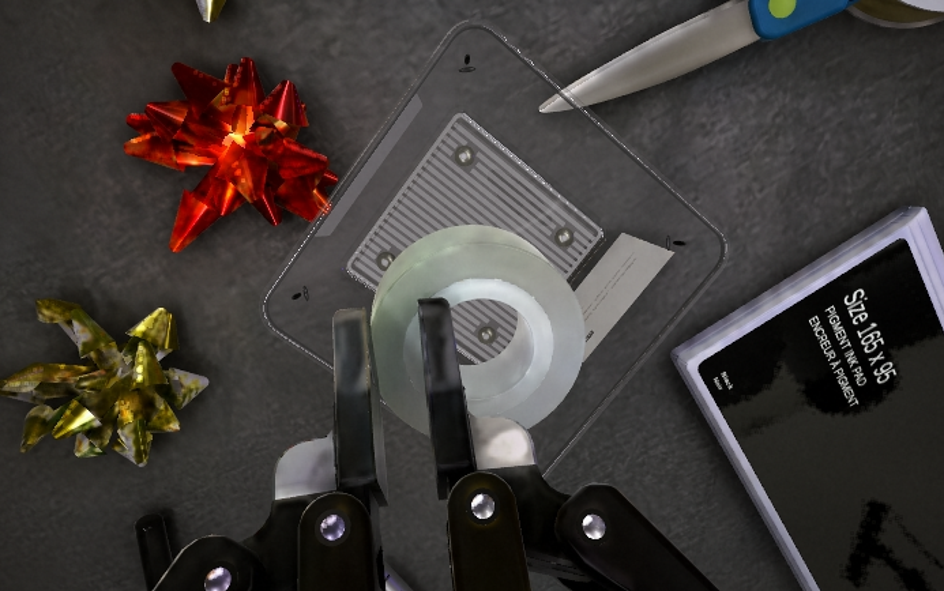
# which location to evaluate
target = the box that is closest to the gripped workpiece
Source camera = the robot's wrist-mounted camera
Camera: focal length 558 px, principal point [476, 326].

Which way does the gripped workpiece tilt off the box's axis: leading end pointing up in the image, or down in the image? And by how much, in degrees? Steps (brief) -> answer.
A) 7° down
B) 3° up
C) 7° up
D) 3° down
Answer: Leading end at [469, 321]
10 mm back along its center line: [474, 335]
If it were straight, that would be at [473, 330]
The difference has a component of 5.1 px down in the image
At about 3.78 px/mm, that's 5.1 / 3.78 = 1.3 mm
Its rear end leans asin(1.3 / 10) = 7° that way, so its leading end points up in the image
Answer: C

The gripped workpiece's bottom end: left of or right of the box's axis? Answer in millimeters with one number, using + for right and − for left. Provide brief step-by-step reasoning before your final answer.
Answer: Leading end at [469, 321], box at [501, 281]
Gap along the axis ≈ 5.3 mm
Pushed straight in, it lands at [468, 316]
Its miss has a component of 33.0 px left
Scale that way ≈ 3.56 px/mm
Offset = 33.0 / 3.56 = 9.3 mm
Answer: -9.3

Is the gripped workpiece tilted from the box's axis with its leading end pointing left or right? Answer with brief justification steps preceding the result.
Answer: Leading end at [469, 321]
10 mm back along its center line: [474, 335]
If it were straight, that would be at [473, 330]
The difference has a component of 1.5 px right
At about 3.9 px/mm, that's 1.5 / 3.9 = 0.4 mm
Its rear end leans asin(0.4 / 10) = 2° that way, so its leading end points left
Answer: Left

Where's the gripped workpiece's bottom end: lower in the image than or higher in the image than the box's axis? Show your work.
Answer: Leading end at [469, 321], box at [501, 281]
Gap along the axis ≈ 5.3 mm
Pushed straight in, it lands at [468, 316]
Its miss has a component of 35.0 px down in the image
Scale that way ≈ 3.51 px/mm
Offset = 35.0 / 3.51 = 10.0 mm
Answer: Lower
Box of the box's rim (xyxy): [256, 13, 734, 494]
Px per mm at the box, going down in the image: 3.6
